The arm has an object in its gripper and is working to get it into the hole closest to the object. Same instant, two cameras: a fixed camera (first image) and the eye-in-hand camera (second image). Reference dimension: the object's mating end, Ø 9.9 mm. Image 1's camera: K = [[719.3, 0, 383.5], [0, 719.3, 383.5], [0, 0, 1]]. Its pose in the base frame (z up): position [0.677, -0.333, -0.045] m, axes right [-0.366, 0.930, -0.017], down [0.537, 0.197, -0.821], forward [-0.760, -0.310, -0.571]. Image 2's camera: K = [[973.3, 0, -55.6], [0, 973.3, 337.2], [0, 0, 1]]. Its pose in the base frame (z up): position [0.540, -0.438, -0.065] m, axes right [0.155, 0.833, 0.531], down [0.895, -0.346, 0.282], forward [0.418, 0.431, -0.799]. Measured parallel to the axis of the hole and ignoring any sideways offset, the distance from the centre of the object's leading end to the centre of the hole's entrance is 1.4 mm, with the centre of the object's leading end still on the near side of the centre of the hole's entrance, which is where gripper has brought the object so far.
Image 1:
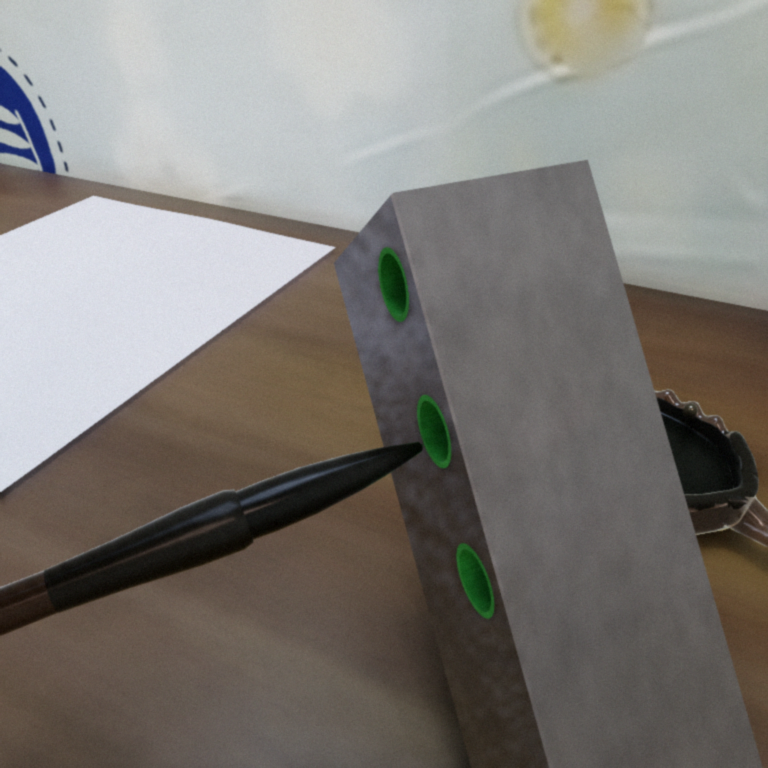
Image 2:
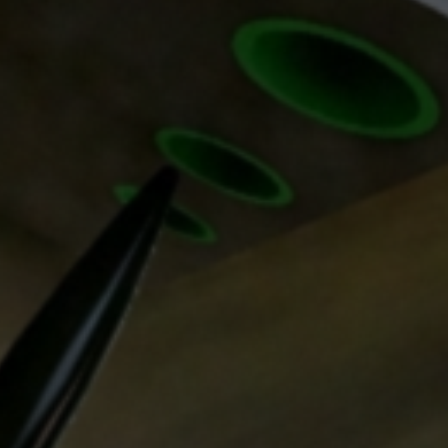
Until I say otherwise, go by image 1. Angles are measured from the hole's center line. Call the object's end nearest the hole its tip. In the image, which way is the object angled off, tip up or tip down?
Tip up
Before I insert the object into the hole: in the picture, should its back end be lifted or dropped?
Lifted
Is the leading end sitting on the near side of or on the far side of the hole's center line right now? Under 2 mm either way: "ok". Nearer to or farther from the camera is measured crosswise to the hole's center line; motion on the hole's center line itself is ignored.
Far side
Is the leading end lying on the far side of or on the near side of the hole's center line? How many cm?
Far side, 0.43 cm
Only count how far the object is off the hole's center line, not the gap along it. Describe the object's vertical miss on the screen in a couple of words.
Too far down
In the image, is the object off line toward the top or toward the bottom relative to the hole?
Toward the bottom
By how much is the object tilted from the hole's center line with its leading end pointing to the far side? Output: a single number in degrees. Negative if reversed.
-3
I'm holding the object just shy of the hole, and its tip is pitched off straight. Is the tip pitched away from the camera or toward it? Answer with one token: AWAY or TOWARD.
TOWARD
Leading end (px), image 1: x=422, y=445
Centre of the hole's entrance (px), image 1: x=433, y=431
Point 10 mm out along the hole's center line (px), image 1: x=387, y=445
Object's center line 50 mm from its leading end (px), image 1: x=181, y=540
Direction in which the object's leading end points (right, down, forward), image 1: [0.90, -0.33, 0.28]
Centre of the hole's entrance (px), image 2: x=222, y=167
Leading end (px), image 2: x=174, y=165
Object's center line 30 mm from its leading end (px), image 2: x=24, y=408
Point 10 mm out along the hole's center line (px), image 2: x=175, y=253
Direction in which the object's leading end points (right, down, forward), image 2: [0.52, -0.85, -0.08]
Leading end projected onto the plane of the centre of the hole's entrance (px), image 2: x=181, y=153
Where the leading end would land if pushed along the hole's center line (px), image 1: x=429, y=443
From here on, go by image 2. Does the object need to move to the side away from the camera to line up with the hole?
No
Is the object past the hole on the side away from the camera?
Yes
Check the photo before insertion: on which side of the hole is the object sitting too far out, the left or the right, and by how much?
The left, 4.4 mm
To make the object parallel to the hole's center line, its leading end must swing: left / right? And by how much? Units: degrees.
Left, 3 degrees
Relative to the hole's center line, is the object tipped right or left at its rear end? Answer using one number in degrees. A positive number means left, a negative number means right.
3
